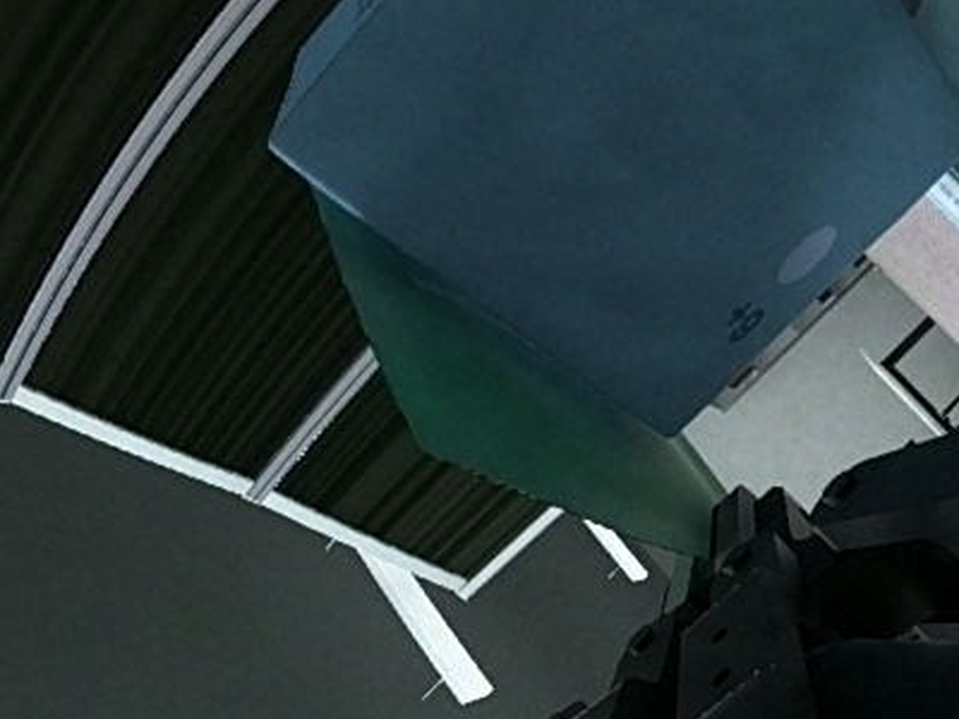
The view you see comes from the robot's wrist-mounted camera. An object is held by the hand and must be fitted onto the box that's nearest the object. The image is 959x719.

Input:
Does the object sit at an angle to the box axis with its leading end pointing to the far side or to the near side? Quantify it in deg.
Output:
0 degrees
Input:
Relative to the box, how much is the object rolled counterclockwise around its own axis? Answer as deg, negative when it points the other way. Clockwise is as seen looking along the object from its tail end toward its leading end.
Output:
-12
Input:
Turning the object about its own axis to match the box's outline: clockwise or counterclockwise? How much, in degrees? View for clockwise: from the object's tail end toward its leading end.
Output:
Counterclockwise, 12 degrees
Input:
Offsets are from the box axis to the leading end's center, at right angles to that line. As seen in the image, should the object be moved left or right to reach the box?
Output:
Left
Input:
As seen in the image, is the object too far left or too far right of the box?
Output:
Too far right
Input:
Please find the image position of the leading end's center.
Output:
(559, 356)
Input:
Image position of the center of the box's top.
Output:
(463, 234)
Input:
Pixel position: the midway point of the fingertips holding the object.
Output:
(749, 557)
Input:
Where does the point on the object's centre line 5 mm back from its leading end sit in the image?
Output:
(540, 376)
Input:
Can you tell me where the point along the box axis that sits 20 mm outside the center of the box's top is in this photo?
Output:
(395, 312)
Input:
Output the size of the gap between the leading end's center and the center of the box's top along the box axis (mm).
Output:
3.0 mm
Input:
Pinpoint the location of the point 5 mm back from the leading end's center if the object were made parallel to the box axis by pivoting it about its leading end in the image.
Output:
(540, 375)
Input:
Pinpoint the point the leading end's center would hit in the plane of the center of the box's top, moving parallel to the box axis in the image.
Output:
(570, 344)
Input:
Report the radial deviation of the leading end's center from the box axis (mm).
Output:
28.9 mm
